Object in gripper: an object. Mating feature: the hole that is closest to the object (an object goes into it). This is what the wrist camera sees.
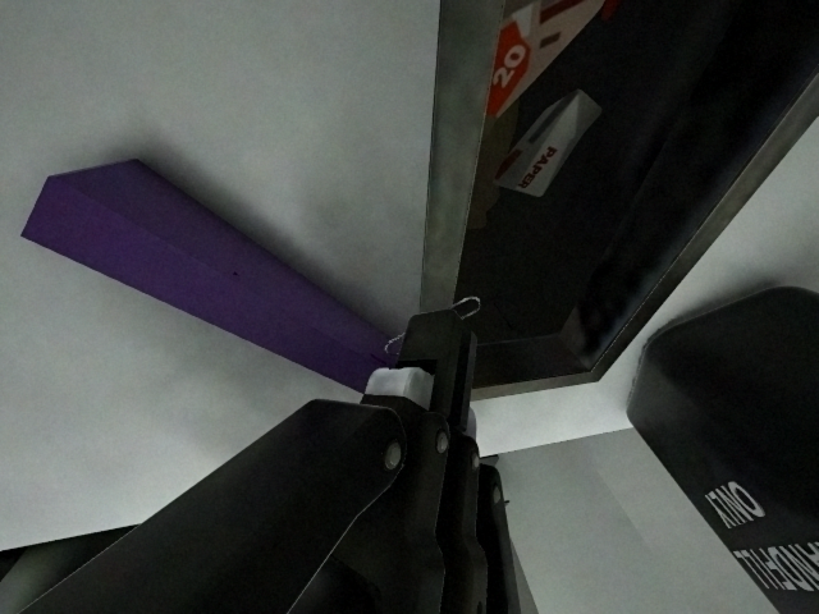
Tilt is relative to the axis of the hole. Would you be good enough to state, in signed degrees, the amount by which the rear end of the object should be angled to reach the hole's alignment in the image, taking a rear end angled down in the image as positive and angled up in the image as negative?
-6°

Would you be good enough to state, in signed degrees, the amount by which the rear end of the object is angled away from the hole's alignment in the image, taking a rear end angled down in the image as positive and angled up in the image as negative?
+6°

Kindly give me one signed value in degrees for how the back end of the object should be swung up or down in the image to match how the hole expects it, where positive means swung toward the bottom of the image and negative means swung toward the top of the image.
-6°

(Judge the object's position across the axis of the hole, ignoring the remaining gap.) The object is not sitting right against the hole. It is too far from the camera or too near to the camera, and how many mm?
Too near to the camera, by 2.3 mm.
